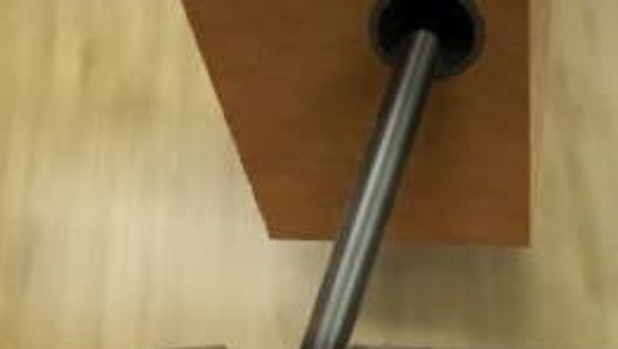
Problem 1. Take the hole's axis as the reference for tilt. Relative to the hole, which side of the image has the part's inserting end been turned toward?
Right
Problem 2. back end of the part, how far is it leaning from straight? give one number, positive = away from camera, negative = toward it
+19°
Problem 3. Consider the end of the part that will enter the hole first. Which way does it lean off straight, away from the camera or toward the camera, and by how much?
Toward the camera, 19°
